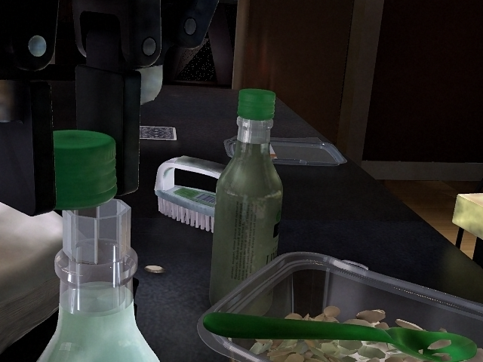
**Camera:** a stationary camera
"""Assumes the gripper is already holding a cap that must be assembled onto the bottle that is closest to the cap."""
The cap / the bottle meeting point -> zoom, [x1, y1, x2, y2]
[0, 80, 230, 310]
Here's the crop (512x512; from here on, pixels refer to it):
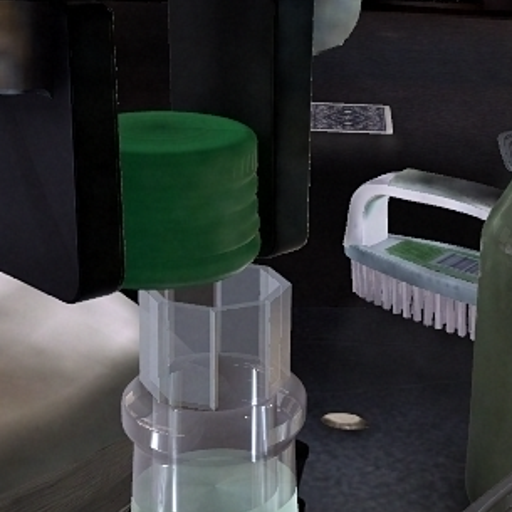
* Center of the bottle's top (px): (215, 284)
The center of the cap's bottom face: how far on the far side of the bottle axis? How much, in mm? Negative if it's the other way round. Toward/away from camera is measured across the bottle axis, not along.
-1.8
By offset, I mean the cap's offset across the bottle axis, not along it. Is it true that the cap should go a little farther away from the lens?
Yes
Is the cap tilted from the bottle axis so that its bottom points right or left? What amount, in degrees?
Right, 1°
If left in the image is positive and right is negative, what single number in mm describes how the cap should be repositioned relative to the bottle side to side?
-6.9 mm
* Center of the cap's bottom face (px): (162, 261)
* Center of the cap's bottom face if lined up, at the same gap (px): (215, 256)
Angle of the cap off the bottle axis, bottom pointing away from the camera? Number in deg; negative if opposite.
0
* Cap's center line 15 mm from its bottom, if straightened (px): (161, 152)
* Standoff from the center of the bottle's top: 4.1 mm
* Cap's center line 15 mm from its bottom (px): (160, 152)
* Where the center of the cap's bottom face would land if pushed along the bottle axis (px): (163, 289)
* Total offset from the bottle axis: 7.1 mm
